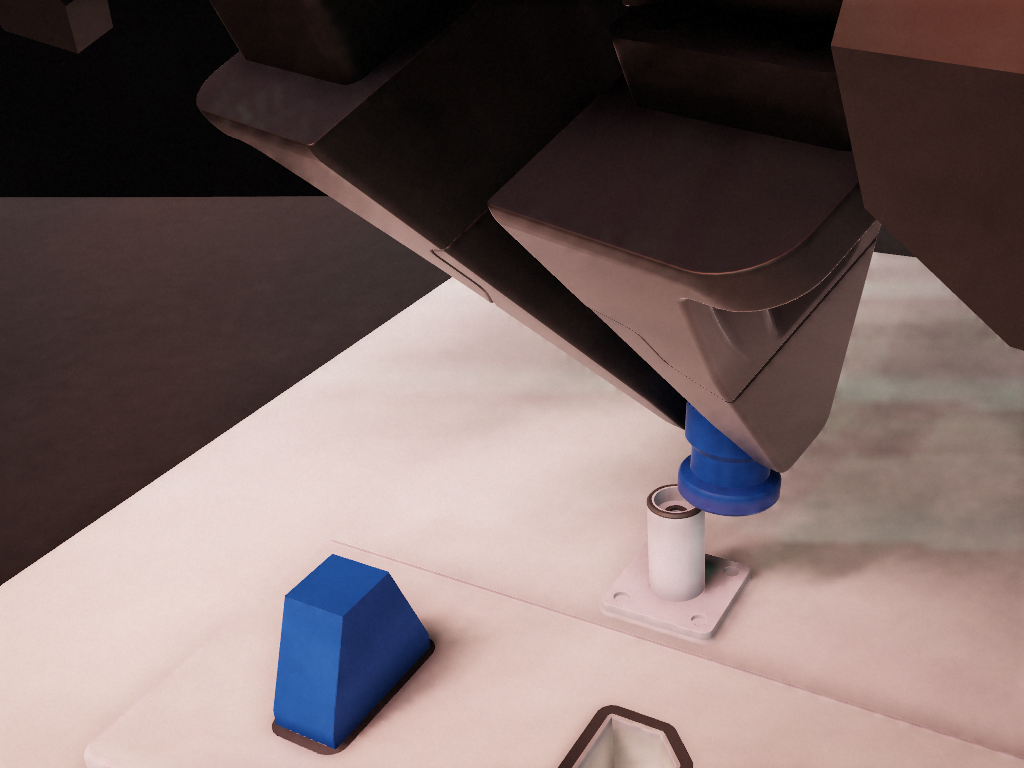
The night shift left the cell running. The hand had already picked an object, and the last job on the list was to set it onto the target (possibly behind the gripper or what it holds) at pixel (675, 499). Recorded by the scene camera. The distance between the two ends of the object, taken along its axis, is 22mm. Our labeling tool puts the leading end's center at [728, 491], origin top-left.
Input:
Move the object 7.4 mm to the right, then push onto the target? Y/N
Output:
No. That move goes the wrong way. Tilt the object's upper end 4° to the left and 3° nearer to the camera, pivoting on its leading end. Move the object 7.4 mm to the left. Then guide it straight on.
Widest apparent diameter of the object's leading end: 103 px
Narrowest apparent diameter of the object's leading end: 51 px
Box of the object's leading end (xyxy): [677, 466, 779, 518]
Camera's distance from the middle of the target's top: 17.1 cm
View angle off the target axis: 56°
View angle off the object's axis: 60°
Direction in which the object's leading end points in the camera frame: [0.01, 0.90, 0.43]
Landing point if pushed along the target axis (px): [727, 500]
